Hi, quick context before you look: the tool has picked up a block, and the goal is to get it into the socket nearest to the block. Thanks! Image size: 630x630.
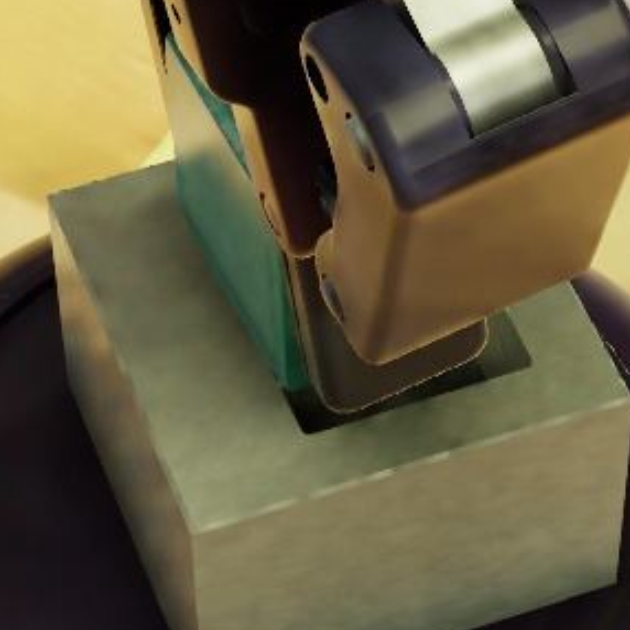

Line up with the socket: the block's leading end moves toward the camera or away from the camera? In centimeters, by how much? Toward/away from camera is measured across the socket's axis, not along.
0.0 cm
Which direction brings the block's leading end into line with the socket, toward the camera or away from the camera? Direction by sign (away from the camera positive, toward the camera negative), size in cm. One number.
0.0
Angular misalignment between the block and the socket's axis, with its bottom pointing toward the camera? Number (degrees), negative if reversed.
-1
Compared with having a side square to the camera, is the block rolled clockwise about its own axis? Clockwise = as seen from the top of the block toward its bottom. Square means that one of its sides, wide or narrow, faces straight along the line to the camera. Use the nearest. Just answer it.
No
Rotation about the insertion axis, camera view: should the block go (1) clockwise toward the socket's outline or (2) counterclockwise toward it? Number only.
1
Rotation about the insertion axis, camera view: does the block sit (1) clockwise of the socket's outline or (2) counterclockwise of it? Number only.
2
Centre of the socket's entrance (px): (363, 287)
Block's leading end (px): (320, 267)
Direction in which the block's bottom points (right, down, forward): [0.09, 0.60, 0.80]
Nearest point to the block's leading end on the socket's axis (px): (363, 266)
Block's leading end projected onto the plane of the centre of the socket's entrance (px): (321, 287)
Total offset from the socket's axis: 0.5 cm
